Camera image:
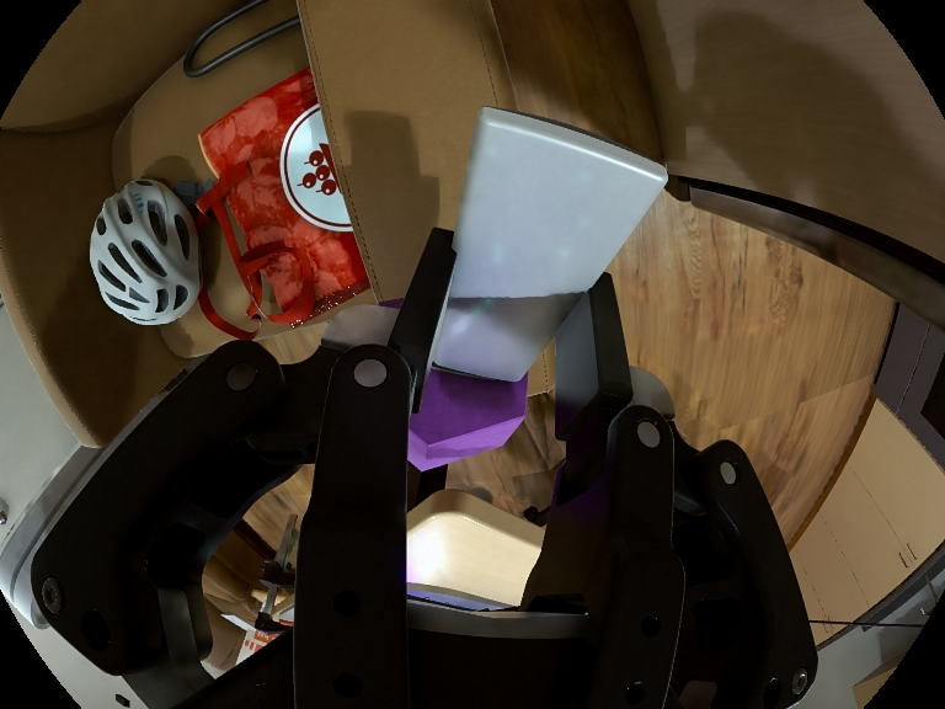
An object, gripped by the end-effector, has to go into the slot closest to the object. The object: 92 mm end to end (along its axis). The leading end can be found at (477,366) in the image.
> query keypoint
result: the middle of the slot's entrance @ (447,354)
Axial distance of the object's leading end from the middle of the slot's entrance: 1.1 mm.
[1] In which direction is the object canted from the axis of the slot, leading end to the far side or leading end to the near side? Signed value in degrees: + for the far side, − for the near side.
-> 9
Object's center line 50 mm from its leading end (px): (514,284)
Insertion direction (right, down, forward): [-0.19, 0.55, 0.81]
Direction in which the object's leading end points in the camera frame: [-0.16, 0.41, 0.90]
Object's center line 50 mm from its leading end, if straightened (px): (518,262)
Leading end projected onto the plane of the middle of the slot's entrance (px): (477,367)
